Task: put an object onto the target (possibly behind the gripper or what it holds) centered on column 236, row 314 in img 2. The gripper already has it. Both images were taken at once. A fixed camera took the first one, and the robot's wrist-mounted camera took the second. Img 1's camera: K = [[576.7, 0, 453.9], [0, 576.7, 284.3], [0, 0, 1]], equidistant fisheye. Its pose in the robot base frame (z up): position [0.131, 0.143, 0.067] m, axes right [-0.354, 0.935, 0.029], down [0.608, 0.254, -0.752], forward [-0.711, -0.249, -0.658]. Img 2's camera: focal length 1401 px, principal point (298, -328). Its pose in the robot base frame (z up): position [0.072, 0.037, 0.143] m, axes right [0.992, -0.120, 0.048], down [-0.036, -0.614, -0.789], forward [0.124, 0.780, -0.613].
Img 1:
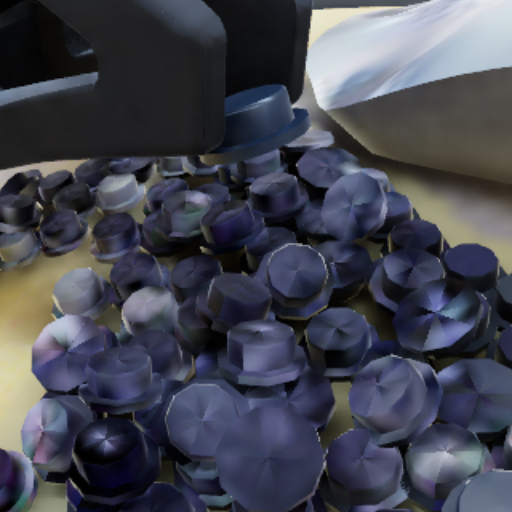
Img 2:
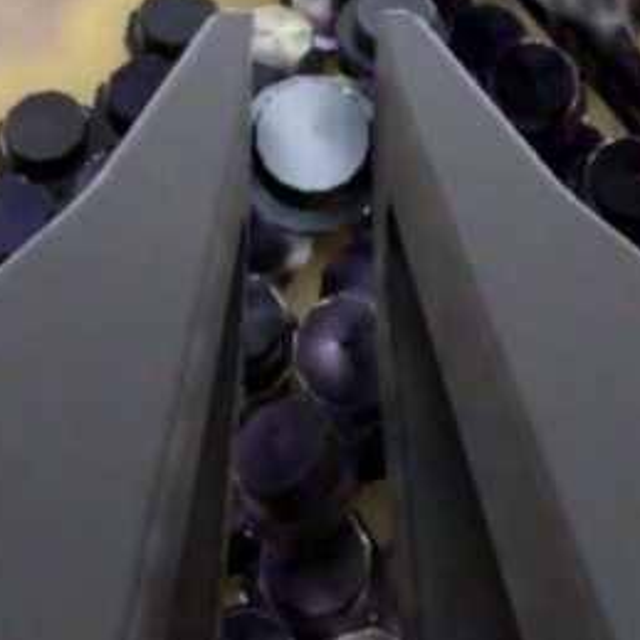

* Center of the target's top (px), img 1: (336, 327)
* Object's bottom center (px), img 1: (255, 139)
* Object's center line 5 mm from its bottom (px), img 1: (243, 98)
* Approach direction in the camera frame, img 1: [-0.03, 0.75, 0.66]
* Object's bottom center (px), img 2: (310, 156)
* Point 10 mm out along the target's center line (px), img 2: (239, 261)
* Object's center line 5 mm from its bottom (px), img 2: (312, 134)
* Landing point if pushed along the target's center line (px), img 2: (292, 348)
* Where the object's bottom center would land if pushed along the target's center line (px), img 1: (296, 342)
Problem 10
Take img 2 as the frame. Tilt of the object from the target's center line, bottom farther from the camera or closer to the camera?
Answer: Farther
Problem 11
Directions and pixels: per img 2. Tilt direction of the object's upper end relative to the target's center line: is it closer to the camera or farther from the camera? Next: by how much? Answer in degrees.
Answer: Closer, 13°
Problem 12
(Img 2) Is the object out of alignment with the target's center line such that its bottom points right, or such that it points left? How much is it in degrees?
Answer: 0°
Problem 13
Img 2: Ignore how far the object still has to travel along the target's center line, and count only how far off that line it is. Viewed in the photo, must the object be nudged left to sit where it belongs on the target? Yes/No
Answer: Yes
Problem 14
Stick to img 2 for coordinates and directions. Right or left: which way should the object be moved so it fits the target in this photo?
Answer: left
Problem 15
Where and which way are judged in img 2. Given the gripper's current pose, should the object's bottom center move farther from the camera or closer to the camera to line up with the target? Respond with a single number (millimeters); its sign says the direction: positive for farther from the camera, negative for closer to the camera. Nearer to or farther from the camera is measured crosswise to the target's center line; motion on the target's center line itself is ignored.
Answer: 3
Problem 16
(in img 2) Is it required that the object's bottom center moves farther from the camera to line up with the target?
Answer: Yes
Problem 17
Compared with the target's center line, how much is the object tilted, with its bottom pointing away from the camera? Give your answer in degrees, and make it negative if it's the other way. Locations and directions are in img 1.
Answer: -10
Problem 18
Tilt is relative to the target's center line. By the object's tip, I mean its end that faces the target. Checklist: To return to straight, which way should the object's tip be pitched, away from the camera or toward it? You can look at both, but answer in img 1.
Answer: The tip should be pitched 10° away from the camera.
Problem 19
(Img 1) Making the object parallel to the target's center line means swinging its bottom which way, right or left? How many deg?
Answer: Left, 8°
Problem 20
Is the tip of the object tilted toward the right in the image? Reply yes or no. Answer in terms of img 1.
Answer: yes
